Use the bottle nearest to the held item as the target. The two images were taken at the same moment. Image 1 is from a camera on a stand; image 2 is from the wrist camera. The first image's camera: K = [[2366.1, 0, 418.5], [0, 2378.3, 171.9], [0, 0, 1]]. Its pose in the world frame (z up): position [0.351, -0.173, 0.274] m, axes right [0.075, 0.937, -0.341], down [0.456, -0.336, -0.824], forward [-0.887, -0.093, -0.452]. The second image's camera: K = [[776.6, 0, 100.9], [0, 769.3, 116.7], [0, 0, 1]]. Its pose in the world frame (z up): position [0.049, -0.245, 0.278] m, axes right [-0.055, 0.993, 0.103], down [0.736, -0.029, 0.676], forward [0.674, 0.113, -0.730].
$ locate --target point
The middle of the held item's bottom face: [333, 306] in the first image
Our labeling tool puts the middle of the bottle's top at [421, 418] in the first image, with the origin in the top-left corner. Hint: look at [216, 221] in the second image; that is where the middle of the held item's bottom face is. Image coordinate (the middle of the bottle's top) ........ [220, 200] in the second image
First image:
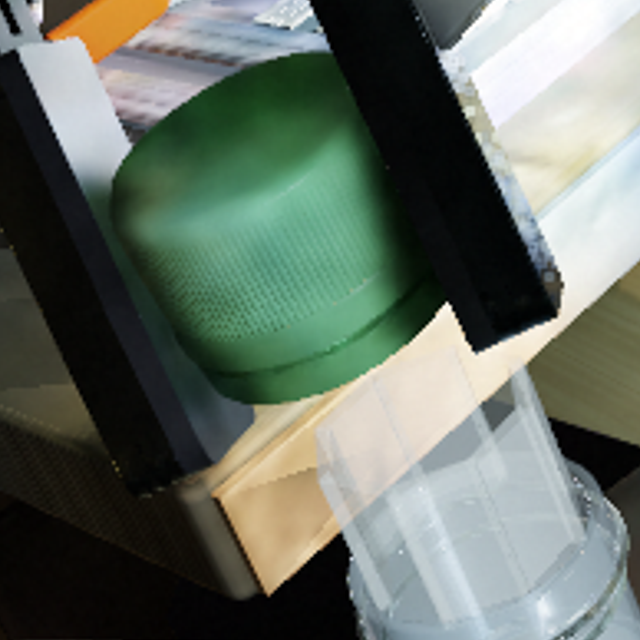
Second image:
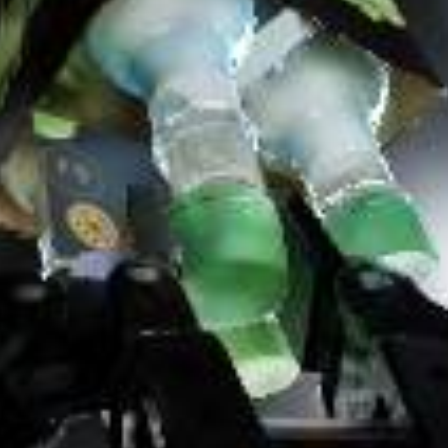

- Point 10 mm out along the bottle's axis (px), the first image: [380, 324]
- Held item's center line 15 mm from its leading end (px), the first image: [253, 170]
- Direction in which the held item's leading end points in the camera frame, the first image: [0.43, 0.77, 0.47]
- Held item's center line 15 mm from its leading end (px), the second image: [225, 280]
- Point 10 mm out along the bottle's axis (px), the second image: [230, 234]
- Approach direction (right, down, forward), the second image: [-0.10, -0.68, 0.73]
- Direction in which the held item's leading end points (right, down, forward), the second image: [0.00, -0.70, 0.72]
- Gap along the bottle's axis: 10.3 mm
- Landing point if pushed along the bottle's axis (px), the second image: [207, 185]
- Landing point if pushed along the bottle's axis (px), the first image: [375, 400]

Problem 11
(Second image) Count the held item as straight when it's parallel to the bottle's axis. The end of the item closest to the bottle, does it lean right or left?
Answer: It leans right.

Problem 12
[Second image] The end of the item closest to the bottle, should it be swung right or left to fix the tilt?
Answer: It should be swung left.

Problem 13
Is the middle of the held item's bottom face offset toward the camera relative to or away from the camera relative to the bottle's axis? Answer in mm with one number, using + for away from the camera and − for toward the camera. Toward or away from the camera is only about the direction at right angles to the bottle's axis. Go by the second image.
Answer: -6.2

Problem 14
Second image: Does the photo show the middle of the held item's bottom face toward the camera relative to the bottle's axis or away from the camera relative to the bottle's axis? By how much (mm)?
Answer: Toward, 6.2 mm
